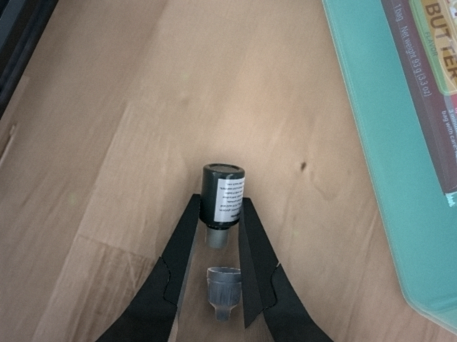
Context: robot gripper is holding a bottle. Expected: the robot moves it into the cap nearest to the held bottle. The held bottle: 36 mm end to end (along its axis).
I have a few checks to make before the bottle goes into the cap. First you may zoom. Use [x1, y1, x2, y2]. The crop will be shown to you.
[130, 140, 280, 290]
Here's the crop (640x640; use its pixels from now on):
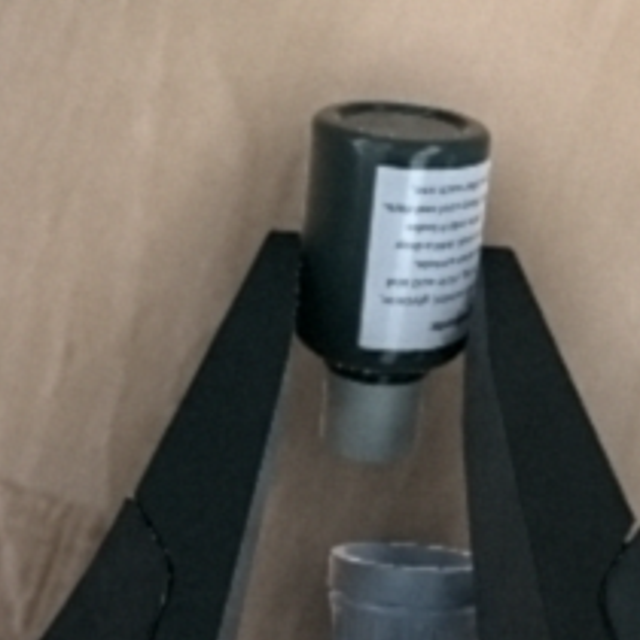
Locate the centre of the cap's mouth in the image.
(410,556)
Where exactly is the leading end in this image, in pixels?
(369,438)
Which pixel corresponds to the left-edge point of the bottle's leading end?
(319,432)
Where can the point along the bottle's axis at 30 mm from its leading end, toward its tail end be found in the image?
(396,175)
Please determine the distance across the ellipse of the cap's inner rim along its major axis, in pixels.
135 px
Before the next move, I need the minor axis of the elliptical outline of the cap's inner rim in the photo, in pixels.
22 px
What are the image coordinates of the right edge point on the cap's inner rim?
(477,561)
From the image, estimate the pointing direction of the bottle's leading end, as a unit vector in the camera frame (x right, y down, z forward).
[-0.10, 0.96, 0.24]
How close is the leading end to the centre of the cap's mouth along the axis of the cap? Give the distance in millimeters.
12 mm
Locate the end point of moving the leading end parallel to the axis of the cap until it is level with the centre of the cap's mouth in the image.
(359,552)
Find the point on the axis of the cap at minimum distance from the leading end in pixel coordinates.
(419,441)
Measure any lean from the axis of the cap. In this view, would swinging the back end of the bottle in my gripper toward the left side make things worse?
No
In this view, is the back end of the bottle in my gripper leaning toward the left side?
No
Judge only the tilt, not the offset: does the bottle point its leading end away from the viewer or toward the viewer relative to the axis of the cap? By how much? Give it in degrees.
away, 22°
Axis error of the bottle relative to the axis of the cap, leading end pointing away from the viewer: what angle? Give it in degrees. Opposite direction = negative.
22
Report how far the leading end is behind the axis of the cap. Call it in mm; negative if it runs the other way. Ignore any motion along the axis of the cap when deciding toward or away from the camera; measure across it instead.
0
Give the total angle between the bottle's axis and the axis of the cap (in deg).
22°
